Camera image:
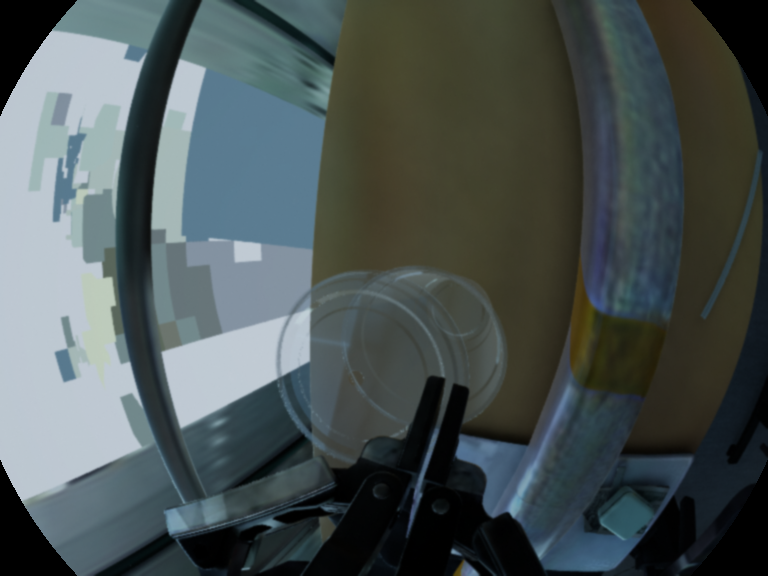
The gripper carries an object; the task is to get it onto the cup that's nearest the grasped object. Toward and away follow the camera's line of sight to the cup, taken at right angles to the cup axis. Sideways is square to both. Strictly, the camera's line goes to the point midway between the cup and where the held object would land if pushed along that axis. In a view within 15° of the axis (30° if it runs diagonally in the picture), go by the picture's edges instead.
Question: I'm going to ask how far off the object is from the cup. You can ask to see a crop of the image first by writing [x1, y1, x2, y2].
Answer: [170, 140, 540, 510]
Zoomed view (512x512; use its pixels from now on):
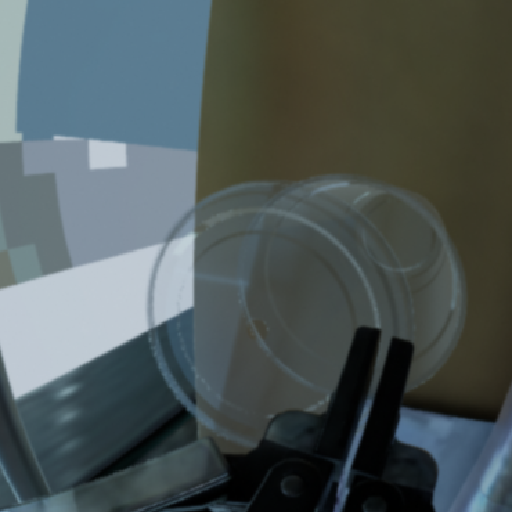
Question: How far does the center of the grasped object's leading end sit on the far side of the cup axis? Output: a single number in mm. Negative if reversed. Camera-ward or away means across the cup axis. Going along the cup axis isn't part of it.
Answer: +13.2
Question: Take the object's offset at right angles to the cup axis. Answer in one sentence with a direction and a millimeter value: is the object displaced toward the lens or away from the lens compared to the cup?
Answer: It is displaced 13.2 mm away from the lens.
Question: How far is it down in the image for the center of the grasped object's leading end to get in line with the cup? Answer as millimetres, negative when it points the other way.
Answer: +10.8
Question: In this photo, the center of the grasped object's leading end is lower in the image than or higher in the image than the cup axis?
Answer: Higher
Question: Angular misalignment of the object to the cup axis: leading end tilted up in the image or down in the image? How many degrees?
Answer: 3° down
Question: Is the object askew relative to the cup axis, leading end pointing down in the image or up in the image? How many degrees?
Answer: 3° down
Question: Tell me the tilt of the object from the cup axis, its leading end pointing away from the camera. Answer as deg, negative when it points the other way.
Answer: +13
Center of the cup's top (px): (341, 298)
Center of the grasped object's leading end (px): (266, 324)
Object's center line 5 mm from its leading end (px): (260, 328)
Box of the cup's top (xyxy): [236, 174, 467, 401]
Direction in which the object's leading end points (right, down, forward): [0.32, 0.05, 0.95]
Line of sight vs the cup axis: 29°
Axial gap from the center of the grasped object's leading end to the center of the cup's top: 25.5 mm
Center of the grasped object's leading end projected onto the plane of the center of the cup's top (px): (299, 298)
